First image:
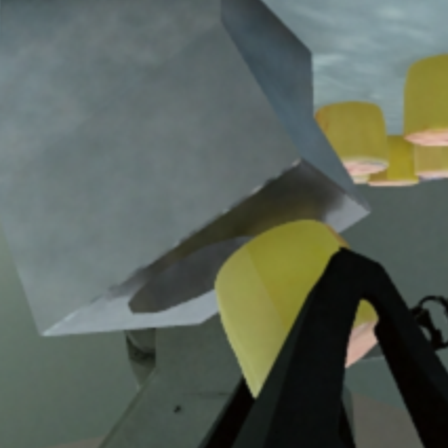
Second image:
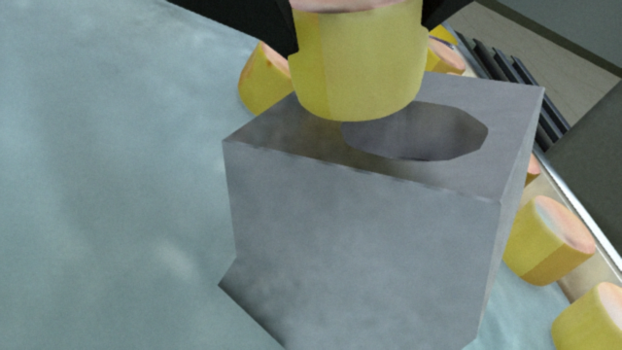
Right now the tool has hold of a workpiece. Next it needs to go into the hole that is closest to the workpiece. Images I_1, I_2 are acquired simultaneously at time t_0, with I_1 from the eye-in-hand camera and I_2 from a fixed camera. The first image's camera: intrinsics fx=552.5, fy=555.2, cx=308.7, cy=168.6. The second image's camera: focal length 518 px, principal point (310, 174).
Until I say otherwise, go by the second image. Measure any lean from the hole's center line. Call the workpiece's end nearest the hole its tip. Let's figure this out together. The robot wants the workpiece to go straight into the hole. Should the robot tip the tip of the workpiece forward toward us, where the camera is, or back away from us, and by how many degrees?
Forward toward us, 7 degrees.
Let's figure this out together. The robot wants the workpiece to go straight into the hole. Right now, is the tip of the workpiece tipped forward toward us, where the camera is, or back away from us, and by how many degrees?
Back away from us, 7 degrees.
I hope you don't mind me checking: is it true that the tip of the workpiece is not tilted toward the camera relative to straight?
Yes
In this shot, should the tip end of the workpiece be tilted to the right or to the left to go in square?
It should be tilted to the left.
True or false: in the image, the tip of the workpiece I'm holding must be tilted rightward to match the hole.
False
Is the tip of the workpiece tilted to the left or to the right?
The tip is tilted to the right.
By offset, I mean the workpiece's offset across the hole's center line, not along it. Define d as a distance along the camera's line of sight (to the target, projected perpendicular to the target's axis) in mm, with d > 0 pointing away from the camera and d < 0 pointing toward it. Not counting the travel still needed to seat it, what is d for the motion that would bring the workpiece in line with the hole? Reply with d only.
-12.3
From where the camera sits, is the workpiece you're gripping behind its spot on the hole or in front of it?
Behind
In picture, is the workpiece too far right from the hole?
No
